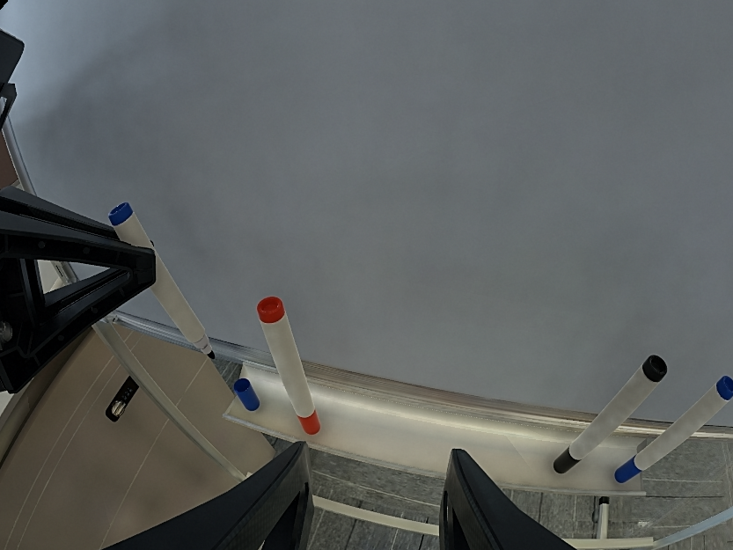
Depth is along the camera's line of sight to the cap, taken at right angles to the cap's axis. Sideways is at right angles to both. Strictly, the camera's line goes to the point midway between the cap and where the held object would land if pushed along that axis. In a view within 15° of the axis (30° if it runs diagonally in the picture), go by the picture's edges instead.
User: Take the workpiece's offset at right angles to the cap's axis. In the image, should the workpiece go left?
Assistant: No
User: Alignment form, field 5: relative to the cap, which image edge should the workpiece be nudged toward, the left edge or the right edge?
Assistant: Right edge
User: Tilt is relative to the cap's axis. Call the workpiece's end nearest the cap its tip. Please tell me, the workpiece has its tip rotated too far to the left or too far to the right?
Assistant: Too far to the right.
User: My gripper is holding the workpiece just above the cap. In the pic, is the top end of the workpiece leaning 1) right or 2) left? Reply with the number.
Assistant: 2
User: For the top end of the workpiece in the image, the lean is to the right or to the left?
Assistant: left
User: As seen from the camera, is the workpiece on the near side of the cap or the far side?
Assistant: far
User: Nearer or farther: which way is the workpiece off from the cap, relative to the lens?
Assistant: Farther
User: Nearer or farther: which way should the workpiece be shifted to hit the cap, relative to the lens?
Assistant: Nearer
